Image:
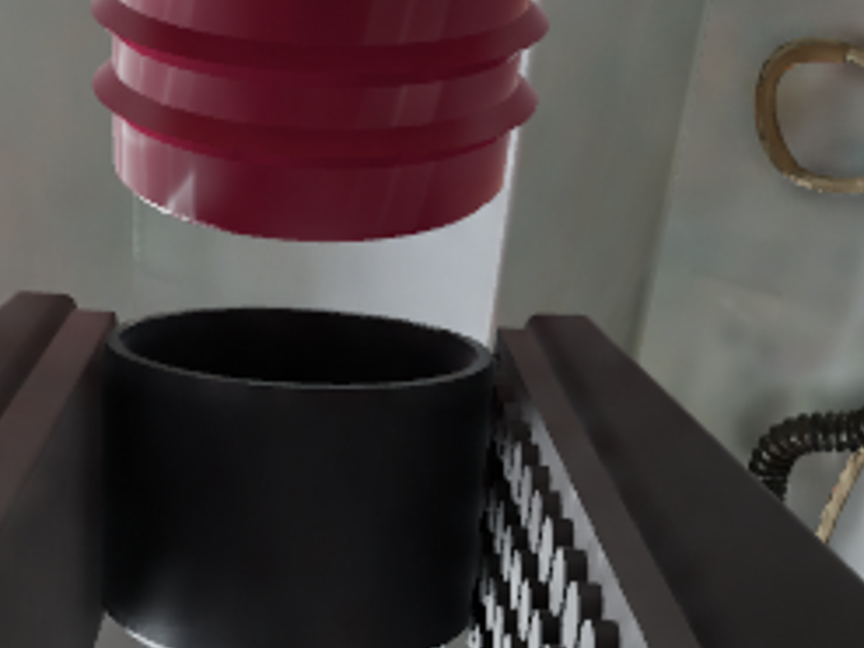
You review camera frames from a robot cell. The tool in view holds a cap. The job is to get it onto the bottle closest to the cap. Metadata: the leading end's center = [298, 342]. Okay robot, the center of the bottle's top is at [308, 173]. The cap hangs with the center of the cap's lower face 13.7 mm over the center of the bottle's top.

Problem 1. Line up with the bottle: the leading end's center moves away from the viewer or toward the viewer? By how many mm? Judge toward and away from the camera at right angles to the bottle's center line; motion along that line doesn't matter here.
7.0 mm toward
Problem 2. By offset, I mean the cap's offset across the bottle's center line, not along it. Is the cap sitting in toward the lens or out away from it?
out
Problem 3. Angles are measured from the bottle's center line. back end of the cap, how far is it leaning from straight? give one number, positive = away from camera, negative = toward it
-13°
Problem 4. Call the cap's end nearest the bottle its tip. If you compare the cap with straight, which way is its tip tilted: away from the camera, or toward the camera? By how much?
Away from the camera, 13 degrees
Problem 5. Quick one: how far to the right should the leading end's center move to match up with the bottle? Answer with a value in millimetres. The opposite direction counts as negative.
-0.1
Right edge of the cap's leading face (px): [499, 353]
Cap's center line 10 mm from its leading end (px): [288, 489]
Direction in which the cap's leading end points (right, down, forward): [0.03, -0.93, -0.37]
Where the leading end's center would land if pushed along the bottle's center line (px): [311, 134]
